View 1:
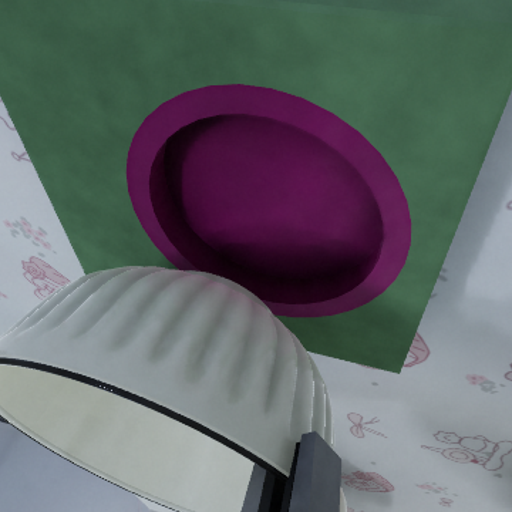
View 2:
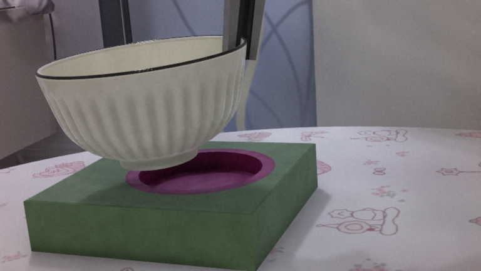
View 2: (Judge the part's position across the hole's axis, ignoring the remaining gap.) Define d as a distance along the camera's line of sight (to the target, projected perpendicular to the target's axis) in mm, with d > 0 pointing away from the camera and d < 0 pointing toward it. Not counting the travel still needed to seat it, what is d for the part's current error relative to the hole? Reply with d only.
-22
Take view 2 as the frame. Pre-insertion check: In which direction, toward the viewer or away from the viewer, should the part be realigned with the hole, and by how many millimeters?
Away from the viewer, 22 mm
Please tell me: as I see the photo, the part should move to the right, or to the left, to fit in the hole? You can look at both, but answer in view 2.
To the right
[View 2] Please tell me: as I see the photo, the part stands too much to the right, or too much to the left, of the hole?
Too much to the left
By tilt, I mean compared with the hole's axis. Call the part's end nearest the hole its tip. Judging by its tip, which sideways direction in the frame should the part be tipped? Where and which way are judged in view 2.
Left
